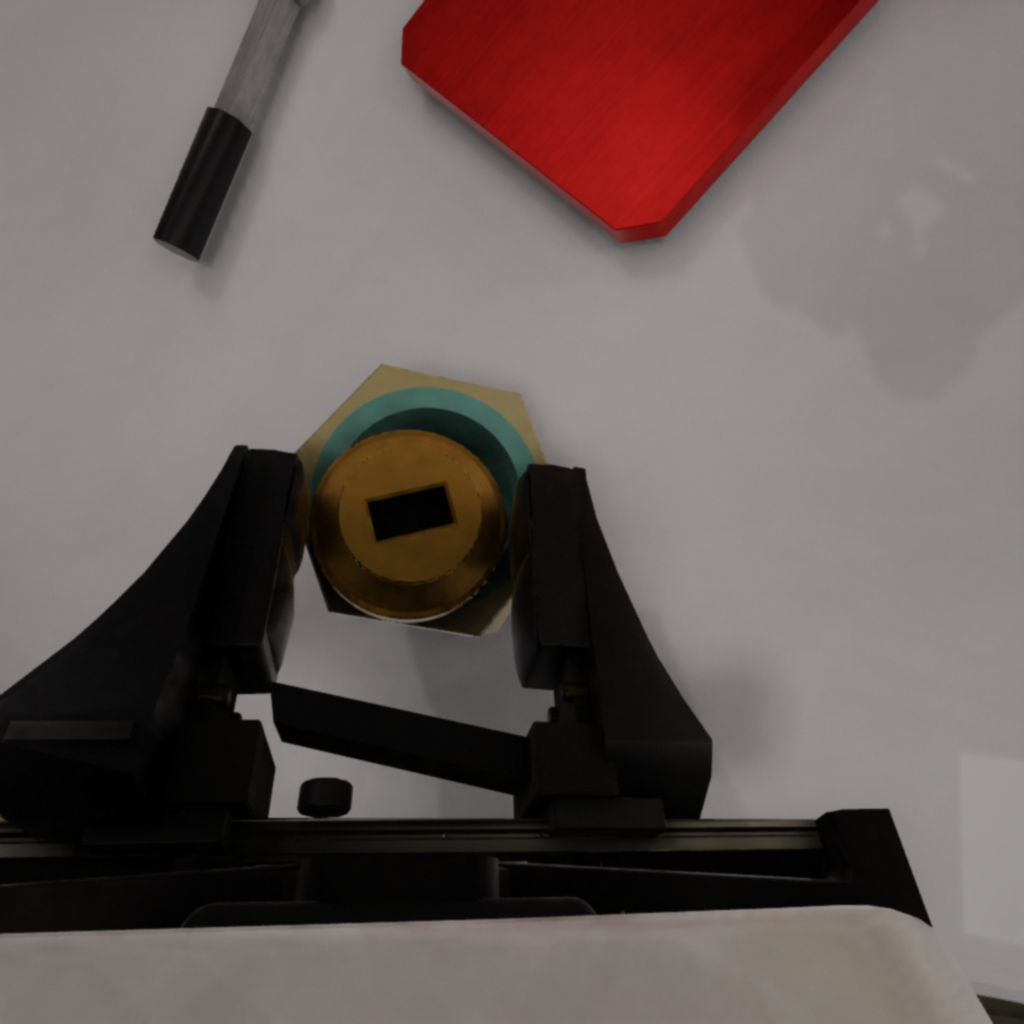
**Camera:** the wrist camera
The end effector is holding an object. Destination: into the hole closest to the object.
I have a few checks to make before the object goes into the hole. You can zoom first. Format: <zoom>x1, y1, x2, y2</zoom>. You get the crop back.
<zoom>160, 310, 590, 740</zoom>
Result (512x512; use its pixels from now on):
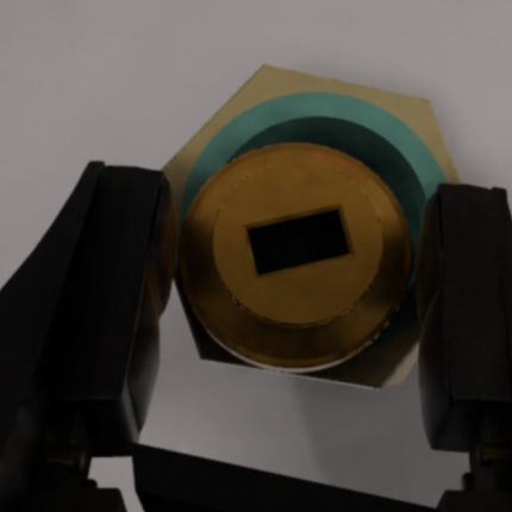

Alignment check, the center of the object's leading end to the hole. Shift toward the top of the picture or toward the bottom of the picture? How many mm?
Up, 9 mm

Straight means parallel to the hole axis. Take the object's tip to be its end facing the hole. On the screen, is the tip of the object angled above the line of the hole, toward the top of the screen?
No

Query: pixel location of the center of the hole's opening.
(321, 222)

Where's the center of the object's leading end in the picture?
(297, 262)

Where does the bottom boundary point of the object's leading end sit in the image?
(294, 372)

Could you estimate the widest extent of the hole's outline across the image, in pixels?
222 px

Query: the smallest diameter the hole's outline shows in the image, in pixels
215 px

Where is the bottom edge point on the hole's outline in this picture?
(318, 332)

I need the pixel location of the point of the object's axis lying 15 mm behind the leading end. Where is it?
(298, 243)

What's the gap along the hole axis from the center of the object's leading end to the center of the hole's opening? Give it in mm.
Unclear from nearly end-on: roughly 0 to 12 mm. A look from the side would settle it.

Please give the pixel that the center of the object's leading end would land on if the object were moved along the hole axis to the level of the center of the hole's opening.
(297, 263)

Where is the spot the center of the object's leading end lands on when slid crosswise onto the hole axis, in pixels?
(321, 219)
